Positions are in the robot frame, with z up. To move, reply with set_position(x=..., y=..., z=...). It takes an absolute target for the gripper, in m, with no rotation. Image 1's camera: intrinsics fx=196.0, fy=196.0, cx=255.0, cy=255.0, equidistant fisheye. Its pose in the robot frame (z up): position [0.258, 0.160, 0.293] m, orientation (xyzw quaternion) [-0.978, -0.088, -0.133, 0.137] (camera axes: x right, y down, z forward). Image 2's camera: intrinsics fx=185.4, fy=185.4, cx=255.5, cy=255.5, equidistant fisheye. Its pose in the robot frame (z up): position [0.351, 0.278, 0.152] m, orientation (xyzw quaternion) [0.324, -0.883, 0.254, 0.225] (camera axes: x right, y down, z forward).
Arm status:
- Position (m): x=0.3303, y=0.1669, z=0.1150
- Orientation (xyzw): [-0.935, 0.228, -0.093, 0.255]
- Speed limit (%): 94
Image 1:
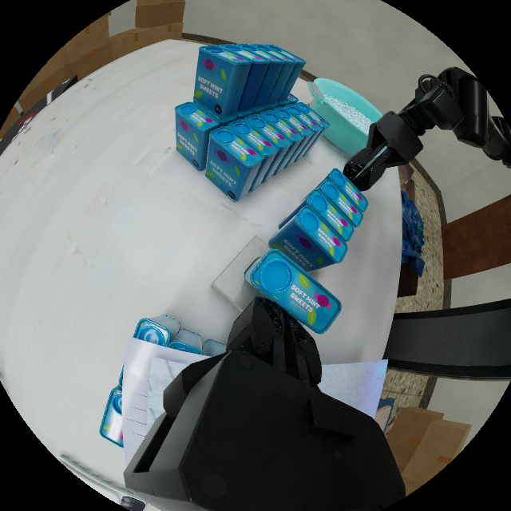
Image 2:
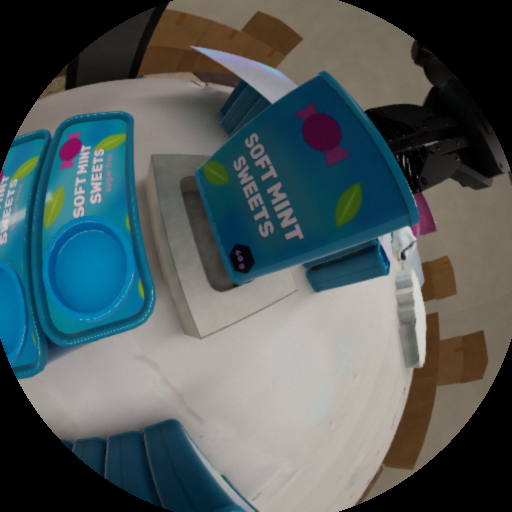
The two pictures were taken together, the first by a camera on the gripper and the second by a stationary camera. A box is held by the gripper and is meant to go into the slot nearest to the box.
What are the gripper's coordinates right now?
x=0.3303, y=0.1669, z=0.1150
